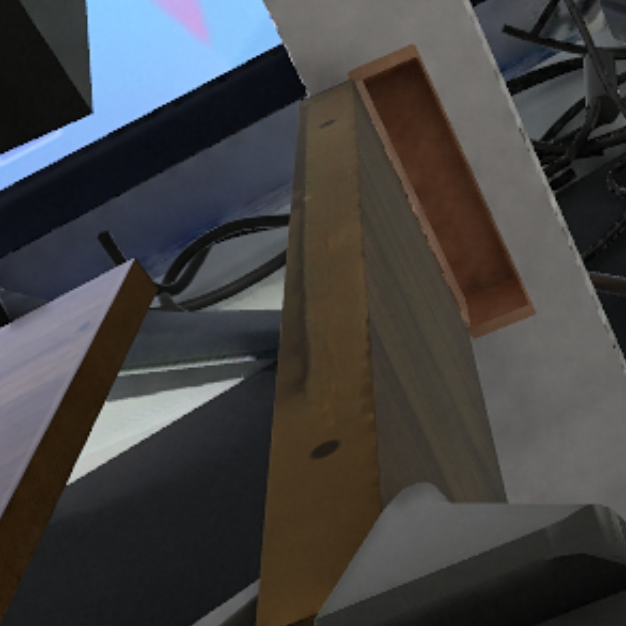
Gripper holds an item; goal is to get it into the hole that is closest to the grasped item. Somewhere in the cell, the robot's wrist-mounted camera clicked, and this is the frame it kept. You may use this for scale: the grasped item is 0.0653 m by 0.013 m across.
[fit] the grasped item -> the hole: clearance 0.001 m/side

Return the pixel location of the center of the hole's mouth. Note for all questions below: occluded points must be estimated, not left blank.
(444, 197)
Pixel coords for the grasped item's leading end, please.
(385, 219)
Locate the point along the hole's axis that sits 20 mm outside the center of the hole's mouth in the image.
(451, 232)
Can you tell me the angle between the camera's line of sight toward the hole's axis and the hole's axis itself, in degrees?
23
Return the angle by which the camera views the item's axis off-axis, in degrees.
18
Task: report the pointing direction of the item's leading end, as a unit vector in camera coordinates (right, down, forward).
[-0.01, -0.28, 0.96]
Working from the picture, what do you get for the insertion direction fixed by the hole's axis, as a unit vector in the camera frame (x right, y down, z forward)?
[-0.02, -0.37, 0.93]
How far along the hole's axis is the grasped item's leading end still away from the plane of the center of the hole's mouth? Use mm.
10 mm
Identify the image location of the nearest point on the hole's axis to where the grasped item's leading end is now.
(447, 213)
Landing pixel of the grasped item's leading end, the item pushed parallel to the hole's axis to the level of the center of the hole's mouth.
(384, 202)
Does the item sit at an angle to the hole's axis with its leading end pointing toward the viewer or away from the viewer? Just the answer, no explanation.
away
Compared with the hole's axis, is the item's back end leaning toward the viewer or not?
yes
